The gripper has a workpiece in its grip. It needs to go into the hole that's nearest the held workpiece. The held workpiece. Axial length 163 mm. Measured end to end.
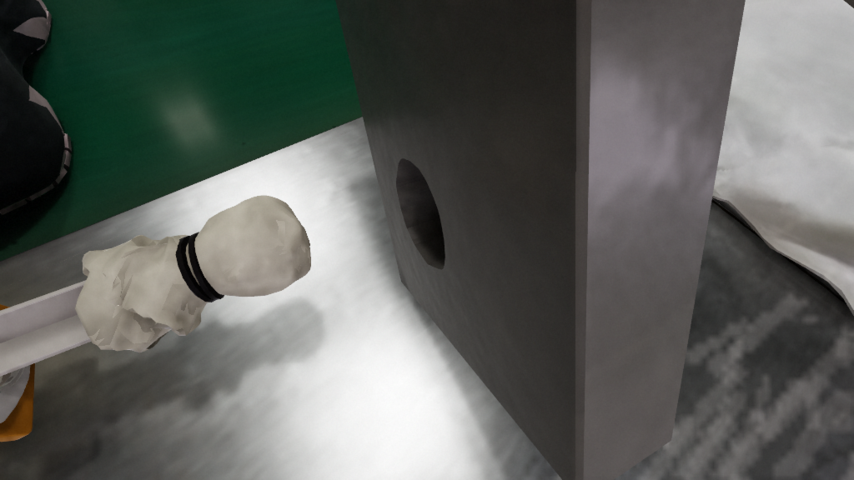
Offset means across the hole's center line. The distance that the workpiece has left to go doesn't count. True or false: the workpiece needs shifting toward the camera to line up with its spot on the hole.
True

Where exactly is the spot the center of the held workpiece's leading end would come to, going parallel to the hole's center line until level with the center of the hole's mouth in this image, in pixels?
(409, 200)

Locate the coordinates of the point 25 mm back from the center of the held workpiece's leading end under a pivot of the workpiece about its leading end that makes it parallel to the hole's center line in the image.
(171, 274)

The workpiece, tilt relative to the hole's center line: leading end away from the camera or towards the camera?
Towards

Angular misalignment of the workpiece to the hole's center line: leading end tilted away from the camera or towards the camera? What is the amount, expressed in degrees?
6.7° towards

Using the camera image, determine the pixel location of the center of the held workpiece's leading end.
(305, 232)

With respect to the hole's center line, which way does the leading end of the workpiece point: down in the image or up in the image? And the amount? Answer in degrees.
3.2° up

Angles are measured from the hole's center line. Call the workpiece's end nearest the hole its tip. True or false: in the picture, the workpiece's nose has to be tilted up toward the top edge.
False

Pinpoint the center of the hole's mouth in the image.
(418, 216)

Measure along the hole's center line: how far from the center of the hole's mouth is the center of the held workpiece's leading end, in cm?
2.34 cm

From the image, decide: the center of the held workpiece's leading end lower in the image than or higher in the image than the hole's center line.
Higher

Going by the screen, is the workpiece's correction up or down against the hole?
The correction is down on the screen.
